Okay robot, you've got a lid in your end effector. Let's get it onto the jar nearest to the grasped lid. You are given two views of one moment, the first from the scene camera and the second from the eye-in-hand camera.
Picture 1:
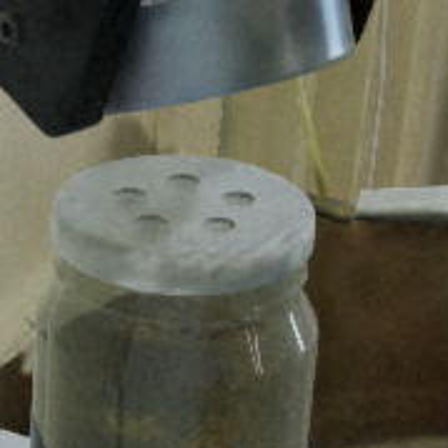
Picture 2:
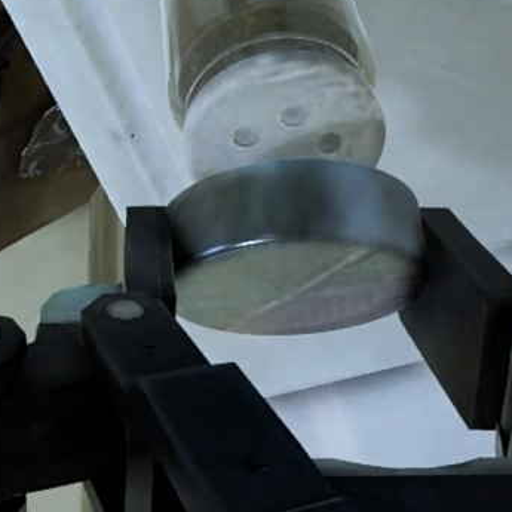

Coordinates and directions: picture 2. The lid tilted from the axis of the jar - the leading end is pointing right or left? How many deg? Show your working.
Leading end at (286, 218)
10 mm back along its center line: (291, 271)
If it were straight, that would be at (295, 260)
The difference has a component of 6.0 px left
At about 5.99 px/mm, that's 6.0 / 5.99 = 1.0 mm
Its tail end leans asin(1.0 / 10) = 6° that way, so its leading end points right
Answer: Right, 6 deg
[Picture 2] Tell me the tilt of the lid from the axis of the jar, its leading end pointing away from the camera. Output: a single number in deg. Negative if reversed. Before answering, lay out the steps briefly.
If it were straight, the lid would be seen about 45° from end-on
It's seen about 65° from end-on
Its tail end leans 65 - 45 = 20° away from the camera, so its leading end points towards the camera
Answer: -20
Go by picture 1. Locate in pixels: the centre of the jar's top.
(183, 203)
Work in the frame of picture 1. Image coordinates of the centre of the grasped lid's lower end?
(199, 83)
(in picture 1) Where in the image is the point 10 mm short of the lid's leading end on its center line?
(187, 14)
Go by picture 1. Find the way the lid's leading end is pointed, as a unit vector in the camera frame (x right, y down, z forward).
[0.21, 0.95, 0.25]
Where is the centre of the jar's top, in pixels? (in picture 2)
(284, 150)
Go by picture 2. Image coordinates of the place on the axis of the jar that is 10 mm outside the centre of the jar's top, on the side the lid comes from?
(292, 185)
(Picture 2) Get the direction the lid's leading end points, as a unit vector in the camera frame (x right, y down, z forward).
[-0.01, -0.87, 0.49]
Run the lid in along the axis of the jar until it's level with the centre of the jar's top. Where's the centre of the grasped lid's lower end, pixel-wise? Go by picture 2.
(273, 152)
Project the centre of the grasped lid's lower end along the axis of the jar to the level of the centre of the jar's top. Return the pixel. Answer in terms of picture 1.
(191, 198)
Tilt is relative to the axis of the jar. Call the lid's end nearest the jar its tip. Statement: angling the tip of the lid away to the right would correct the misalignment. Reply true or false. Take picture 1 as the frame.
false
